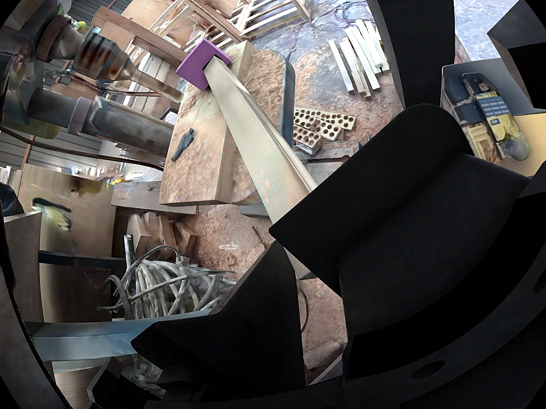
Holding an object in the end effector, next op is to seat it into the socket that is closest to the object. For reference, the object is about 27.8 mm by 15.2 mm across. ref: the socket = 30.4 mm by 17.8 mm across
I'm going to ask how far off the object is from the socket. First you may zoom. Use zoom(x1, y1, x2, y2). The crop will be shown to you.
zoom(160, 20, 260, 120)
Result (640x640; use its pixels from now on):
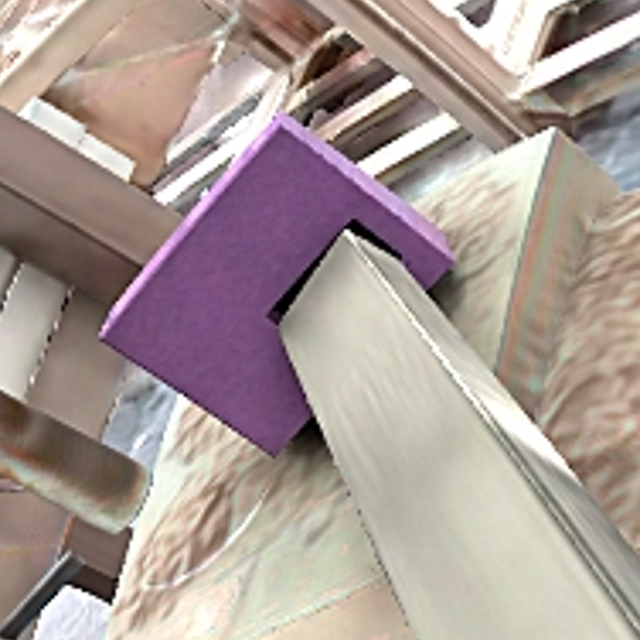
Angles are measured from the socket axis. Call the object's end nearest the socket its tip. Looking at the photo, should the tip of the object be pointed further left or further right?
It should be pointed further right.
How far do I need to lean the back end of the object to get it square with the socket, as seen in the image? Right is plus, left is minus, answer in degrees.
-7°
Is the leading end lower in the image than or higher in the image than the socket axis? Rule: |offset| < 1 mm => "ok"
ok
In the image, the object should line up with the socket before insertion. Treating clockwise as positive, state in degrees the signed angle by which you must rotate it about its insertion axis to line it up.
+7°
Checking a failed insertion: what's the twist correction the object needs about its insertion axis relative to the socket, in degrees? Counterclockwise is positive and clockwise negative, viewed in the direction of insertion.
-7°
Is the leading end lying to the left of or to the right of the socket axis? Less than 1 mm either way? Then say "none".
none
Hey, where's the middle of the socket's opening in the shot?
(337, 289)
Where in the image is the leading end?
(336, 293)
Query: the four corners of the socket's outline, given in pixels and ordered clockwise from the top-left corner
(353, 217), (411, 263), (323, 359), (264, 316)
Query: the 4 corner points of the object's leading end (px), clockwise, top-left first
(344, 228), (398, 259), (329, 357), (275, 328)
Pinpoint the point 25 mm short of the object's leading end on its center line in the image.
(353, 321)
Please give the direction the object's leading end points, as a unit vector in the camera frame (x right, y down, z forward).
[-0.37, -0.74, 0.56]
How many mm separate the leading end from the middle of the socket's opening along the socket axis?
Can't tell exactly from nearly end-on: probably 0 to 11 mm. A look from the side would help.
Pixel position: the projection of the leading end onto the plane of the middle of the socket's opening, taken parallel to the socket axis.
(336, 290)
